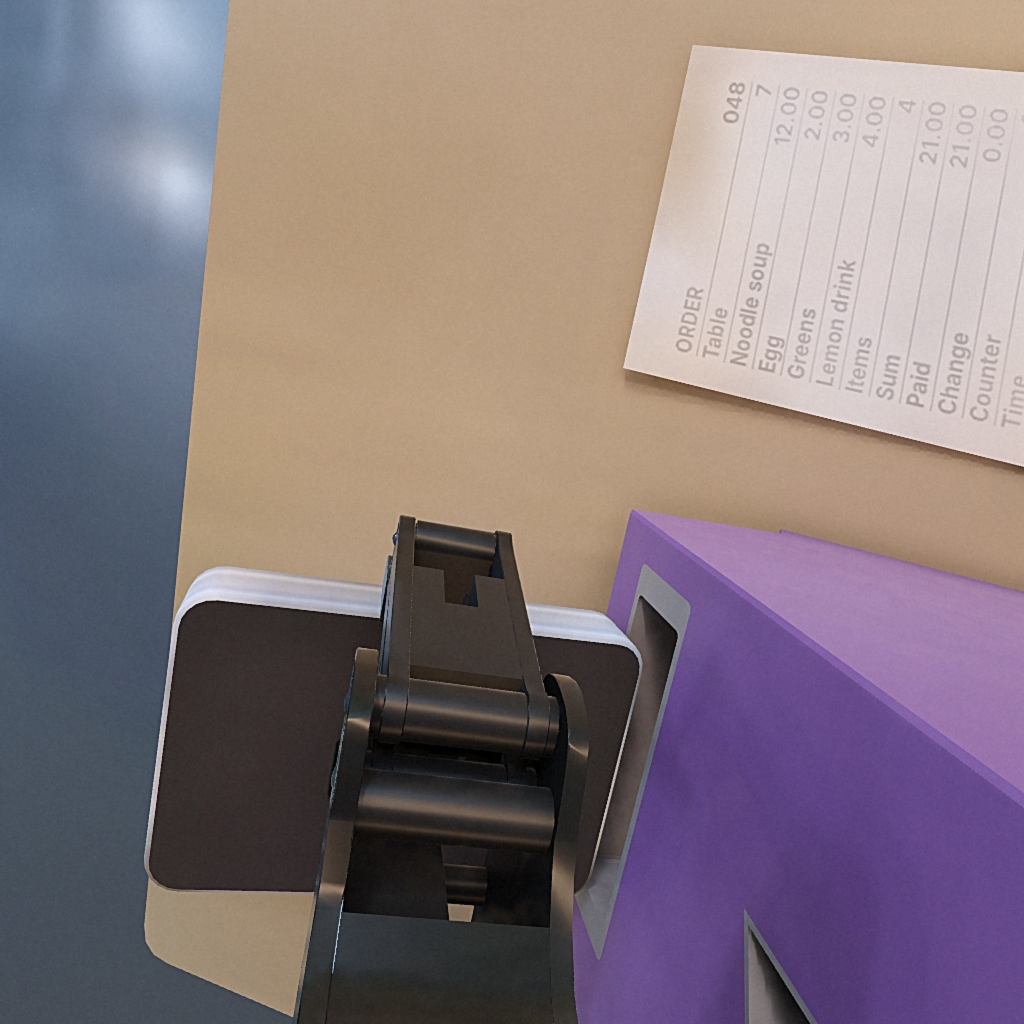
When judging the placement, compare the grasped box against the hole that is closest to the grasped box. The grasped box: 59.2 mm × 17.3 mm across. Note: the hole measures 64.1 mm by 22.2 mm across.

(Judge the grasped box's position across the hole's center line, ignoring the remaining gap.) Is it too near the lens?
No
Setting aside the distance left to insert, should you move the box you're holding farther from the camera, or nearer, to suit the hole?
Nearer
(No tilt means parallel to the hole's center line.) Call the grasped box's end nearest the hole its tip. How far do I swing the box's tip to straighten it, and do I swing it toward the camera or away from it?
2°, toward the camera
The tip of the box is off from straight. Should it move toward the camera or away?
toward
